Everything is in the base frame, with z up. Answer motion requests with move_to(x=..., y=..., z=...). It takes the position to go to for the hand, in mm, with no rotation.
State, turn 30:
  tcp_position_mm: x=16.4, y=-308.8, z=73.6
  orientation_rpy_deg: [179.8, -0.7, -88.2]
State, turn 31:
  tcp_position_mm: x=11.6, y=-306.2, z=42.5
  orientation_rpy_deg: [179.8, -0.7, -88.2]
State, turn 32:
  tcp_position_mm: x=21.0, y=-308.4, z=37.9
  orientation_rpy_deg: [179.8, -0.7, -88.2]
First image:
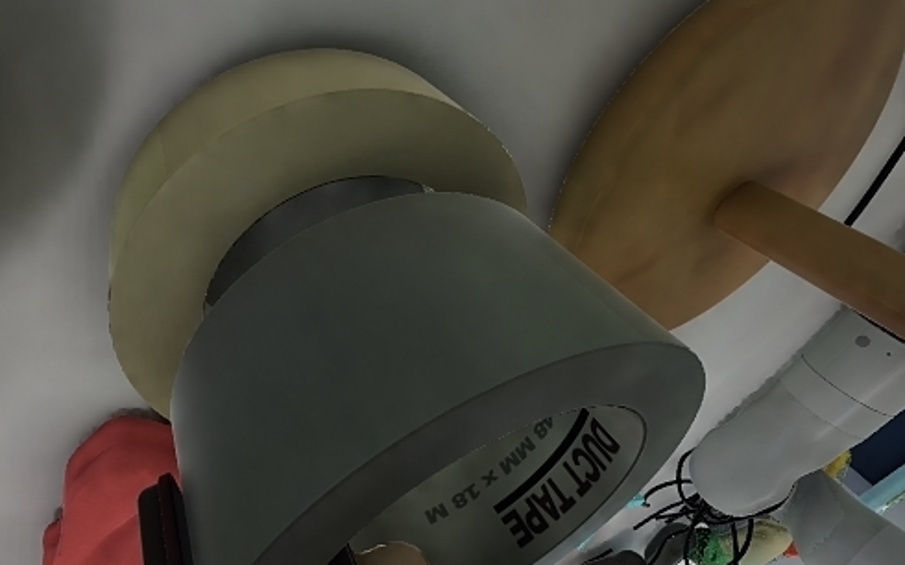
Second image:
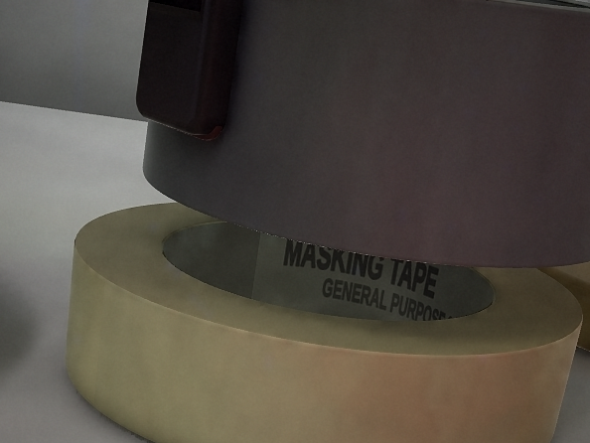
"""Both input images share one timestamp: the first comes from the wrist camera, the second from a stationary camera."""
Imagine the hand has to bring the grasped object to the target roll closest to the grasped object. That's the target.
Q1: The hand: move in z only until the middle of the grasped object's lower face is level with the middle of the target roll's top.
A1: move_to(x=21.0, y=-308.4, z=20.6)
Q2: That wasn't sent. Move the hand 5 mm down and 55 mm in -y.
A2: move_to(x=21.0, y=-363.4, z=32.9)
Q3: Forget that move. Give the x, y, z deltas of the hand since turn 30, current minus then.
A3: x=4.6, y=0.4, z=-35.7
